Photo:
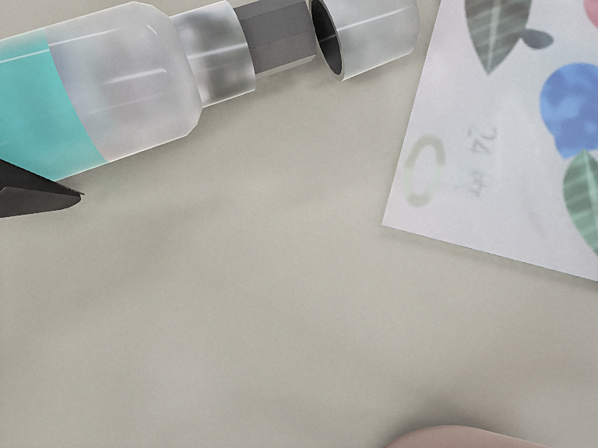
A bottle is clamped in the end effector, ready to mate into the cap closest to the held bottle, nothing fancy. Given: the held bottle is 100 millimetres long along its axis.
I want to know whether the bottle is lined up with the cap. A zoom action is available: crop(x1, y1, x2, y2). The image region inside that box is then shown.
crop(60, 0, 410, 350)
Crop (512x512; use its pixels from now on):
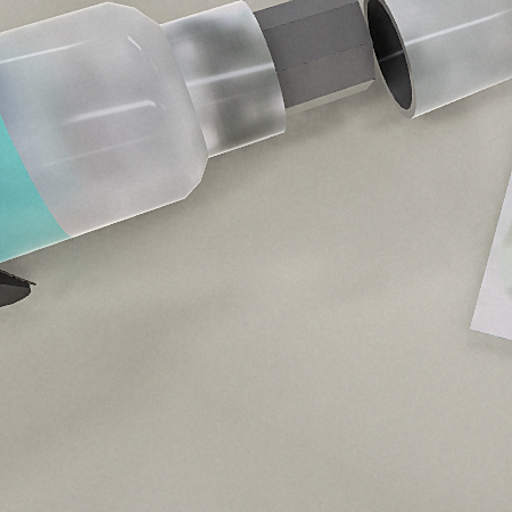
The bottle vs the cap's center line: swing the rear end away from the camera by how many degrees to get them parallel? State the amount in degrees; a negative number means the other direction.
6
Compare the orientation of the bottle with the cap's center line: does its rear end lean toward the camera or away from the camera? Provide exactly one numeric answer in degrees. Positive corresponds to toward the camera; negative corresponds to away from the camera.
6
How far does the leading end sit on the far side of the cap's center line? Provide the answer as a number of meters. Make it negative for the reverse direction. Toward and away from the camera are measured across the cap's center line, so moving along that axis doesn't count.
0.0075
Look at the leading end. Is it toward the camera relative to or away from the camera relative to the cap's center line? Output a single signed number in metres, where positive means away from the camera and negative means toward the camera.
0.0075
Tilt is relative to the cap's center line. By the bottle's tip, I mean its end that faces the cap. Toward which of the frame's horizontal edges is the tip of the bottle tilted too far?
Toward the bottom edge
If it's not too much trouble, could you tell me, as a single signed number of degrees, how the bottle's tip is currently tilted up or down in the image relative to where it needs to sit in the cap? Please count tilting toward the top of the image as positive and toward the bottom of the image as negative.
-3°
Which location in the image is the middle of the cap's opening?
[389, 55]
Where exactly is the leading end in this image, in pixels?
[354, 39]
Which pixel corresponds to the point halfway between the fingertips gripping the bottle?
[2, 207]
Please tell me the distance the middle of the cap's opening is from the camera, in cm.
14.0 cm
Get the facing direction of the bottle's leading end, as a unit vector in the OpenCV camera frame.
[0.91, -0.37, 0.17]
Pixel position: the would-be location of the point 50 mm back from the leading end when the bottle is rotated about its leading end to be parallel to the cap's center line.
[119, 132]
